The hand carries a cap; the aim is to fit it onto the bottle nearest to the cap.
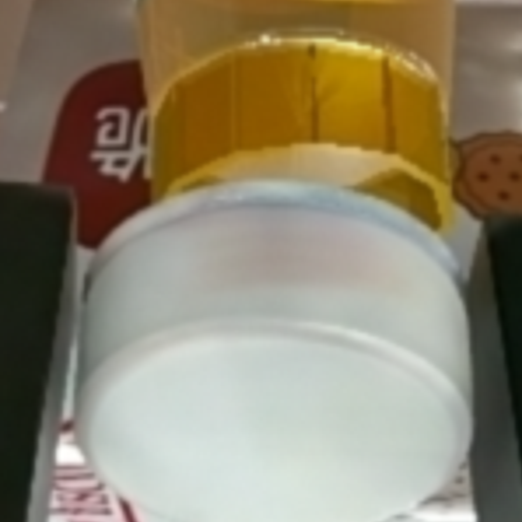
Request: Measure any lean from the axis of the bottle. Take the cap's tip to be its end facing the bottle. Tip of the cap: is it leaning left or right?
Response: Right.
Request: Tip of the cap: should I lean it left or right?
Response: Left.
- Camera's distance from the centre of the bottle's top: 16.7 cm
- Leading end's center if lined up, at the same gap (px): [307, 324]
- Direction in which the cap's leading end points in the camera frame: [0.01, -0.76, 0.65]
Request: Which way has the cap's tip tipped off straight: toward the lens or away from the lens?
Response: Away from the lens, by 11.7°.
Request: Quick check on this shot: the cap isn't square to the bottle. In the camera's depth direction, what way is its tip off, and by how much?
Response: Away from the camera, 11.7°
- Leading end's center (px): [274, 303]
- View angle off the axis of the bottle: 61.5°
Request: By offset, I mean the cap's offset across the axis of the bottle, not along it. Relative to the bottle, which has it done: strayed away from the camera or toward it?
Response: toward
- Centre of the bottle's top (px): [304, 222]
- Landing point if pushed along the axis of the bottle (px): [272, 198]
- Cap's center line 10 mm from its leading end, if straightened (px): [276, 394]
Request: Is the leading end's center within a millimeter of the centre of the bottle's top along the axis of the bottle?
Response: No
